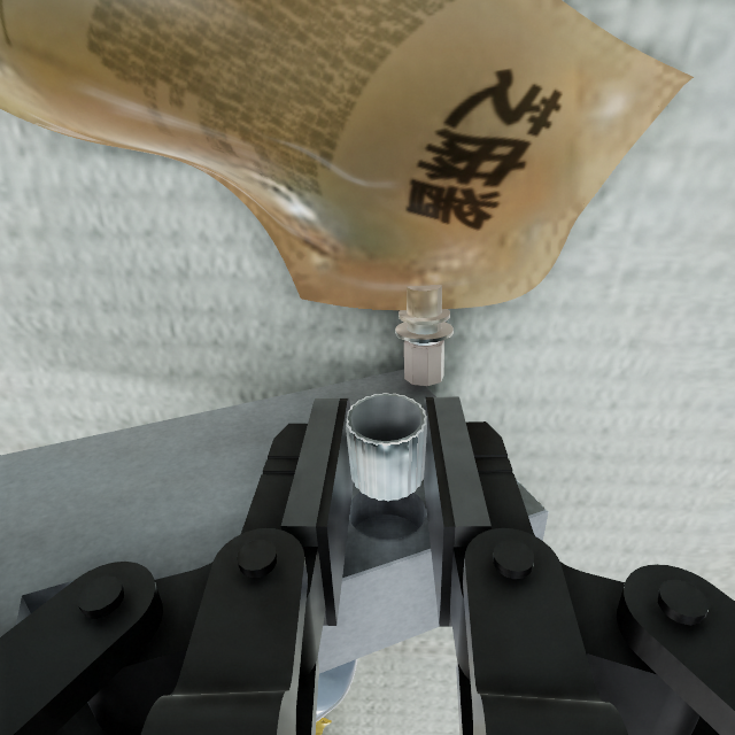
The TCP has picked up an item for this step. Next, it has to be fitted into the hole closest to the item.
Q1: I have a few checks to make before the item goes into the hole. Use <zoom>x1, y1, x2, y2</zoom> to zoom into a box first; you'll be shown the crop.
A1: <zoom>270, 400, 490, 620</zoom>
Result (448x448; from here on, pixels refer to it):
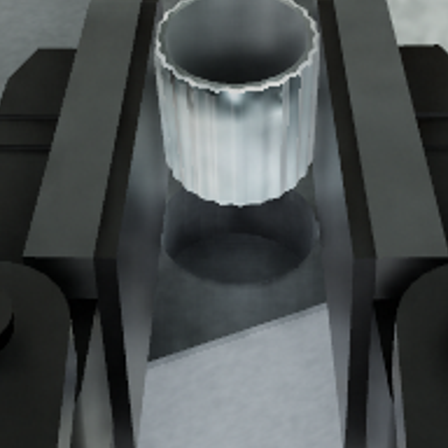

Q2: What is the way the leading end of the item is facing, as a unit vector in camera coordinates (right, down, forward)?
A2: [0.04, 0.82, 0.57]

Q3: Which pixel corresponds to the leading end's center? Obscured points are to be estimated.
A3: (239, 153)

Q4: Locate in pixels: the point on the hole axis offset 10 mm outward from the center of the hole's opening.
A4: (237, 152)

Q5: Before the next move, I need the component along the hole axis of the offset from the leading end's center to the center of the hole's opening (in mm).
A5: 9.8 mm

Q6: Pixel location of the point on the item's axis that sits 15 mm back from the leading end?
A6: (236, 41)

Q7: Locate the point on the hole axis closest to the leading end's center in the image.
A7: (237, 154)

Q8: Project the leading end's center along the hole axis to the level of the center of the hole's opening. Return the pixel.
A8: (238, 224)

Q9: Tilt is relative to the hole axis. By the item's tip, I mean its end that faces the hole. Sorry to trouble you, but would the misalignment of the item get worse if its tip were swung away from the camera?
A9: Yes

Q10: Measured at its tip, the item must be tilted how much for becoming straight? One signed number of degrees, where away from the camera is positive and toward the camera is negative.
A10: -6°

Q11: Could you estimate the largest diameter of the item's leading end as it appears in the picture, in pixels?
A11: 149 px

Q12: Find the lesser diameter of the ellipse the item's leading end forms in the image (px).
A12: 109 px

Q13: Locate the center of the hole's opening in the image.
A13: (237, 225)
